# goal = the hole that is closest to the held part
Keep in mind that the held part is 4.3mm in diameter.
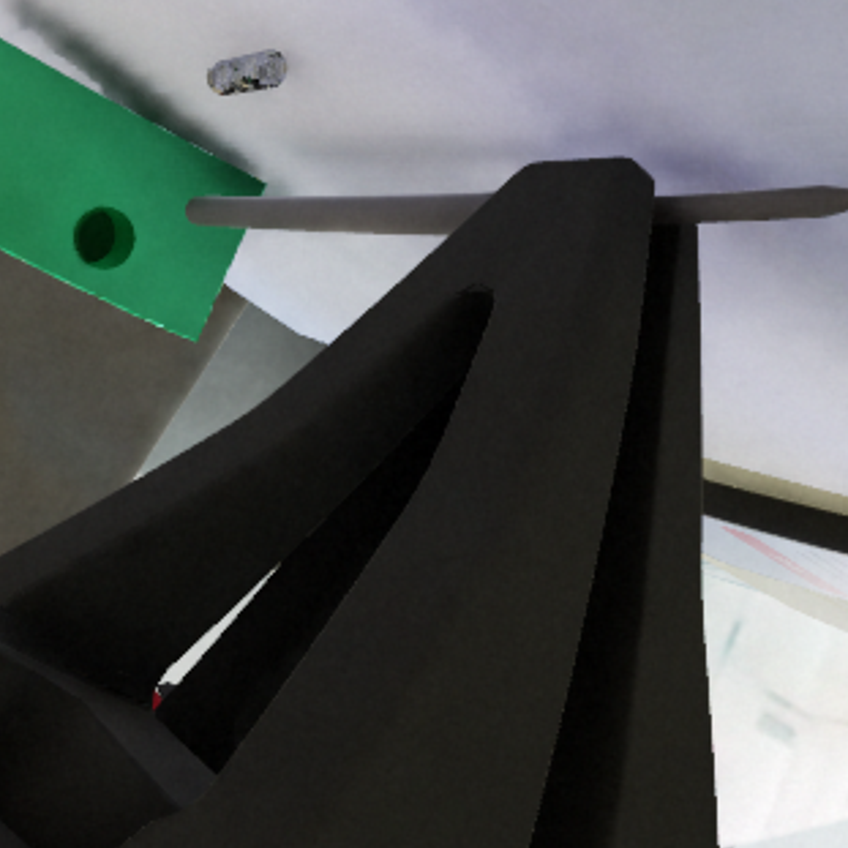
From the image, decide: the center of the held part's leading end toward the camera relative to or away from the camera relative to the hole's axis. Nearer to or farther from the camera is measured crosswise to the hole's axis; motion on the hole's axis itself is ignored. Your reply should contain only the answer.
away

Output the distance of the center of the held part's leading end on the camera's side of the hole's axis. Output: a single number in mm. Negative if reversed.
-8

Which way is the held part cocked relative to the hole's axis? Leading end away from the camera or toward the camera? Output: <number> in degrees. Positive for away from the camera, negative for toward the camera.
-6

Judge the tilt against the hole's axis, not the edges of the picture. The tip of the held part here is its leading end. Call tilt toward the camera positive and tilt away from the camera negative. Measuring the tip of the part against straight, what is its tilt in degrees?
+6°

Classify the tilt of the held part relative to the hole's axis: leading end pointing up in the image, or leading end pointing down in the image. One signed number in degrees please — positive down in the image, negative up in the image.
2

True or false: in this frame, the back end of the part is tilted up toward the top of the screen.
True

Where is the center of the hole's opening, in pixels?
(104, 237)

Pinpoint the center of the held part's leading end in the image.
(199, 210)

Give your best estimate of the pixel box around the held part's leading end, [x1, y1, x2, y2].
[185, 196, 212, 225]

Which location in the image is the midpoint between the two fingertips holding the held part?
(613, 182)

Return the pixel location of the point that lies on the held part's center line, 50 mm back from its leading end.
(388, 214)

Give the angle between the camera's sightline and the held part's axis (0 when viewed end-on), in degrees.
24 degrees

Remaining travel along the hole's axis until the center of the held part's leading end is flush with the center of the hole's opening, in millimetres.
Hard to tell when looking along the axis: roughly 4 to 24 mm. A side view would help.

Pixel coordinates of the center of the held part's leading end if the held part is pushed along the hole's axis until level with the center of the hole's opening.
(158, 206)

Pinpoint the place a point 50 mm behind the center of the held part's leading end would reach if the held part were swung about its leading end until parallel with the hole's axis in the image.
(348, 222)

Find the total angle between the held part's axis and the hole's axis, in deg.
6 degrees
